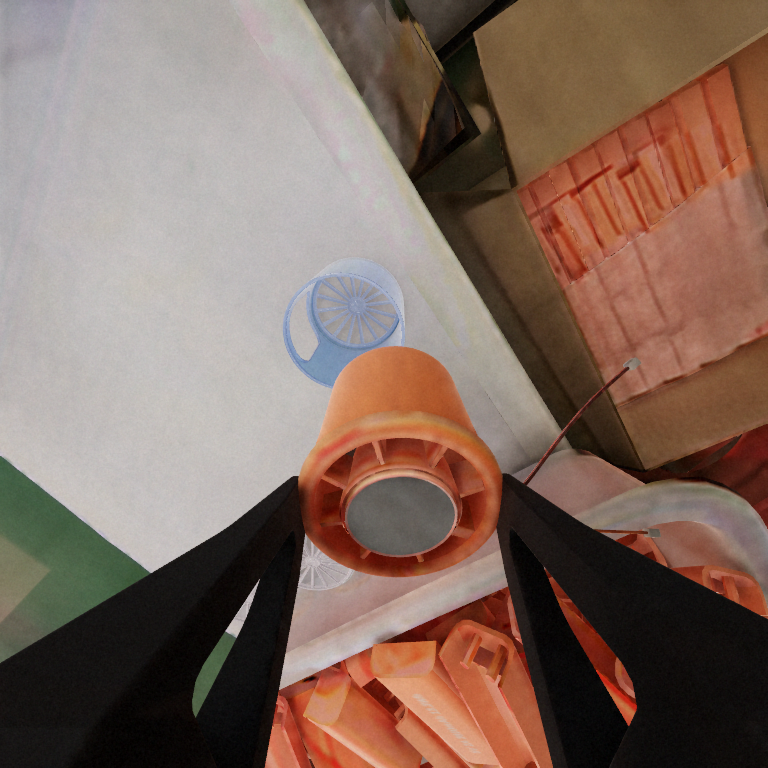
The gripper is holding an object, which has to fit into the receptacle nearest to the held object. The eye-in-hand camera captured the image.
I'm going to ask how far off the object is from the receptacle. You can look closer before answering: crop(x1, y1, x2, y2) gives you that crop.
crop(160, 220, 510, 570)
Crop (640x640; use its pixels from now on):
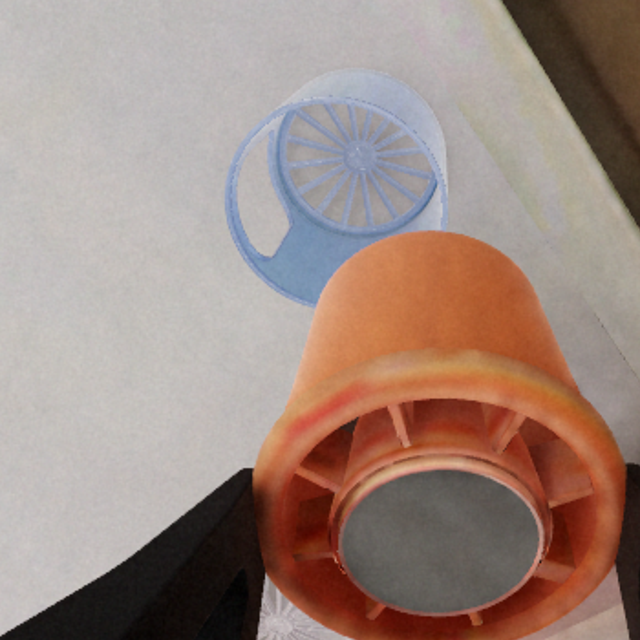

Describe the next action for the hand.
Swing the object's rear end 4° to the left, pivoting on its leading end. Move the object 27 mm to the left and 10 mm nearer to the camera. Then guide it straight in.
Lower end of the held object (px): (428, 335)
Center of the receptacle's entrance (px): (335, 211)
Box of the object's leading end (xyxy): [313, 230, 543, 426]
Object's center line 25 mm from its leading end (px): (432, 405)
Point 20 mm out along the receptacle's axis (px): (323, 240)
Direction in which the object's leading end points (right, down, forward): [-0.01, -0.47, 0.88]
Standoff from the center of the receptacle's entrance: 34 mm
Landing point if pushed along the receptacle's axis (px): (431, 272)
